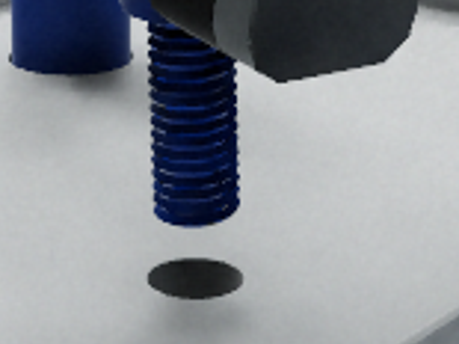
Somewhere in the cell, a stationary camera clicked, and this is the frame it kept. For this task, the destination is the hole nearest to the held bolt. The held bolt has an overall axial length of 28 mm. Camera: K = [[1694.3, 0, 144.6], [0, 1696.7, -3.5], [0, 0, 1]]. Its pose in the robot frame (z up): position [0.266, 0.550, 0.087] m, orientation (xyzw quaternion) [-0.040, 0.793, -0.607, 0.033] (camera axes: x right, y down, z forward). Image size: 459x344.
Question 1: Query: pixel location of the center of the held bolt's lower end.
[196, 210]
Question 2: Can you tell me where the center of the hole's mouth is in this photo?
[195, 277]
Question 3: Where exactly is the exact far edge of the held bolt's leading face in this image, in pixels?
[196, 191]
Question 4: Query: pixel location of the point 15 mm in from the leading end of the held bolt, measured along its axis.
[192, 59]
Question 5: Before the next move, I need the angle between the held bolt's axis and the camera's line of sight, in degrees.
64°
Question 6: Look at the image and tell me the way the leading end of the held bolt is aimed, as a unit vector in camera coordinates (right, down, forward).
[0.04, 0.95, 0.31]
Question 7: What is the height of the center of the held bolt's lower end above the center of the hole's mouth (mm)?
7 mm
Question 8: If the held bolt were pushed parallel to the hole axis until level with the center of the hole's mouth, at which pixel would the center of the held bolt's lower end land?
[196, 279]
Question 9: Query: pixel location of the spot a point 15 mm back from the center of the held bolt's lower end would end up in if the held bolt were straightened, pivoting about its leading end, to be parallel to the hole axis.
[197, 56]
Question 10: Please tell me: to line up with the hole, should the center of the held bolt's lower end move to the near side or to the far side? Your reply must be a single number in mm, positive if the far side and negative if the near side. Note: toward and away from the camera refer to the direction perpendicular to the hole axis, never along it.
1
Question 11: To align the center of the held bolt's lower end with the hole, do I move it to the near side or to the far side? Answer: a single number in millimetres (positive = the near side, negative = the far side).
-1
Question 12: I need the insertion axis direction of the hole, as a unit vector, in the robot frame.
[0.00, 0.00, -1.00]
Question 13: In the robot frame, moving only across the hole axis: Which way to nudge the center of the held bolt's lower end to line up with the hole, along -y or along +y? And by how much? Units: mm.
-y, 1 mm
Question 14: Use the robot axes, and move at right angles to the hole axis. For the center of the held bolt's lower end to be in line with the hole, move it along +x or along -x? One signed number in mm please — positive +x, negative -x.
0
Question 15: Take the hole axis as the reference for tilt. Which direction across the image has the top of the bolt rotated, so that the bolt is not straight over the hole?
Left
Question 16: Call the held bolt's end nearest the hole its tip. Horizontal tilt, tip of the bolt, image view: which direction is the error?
Right
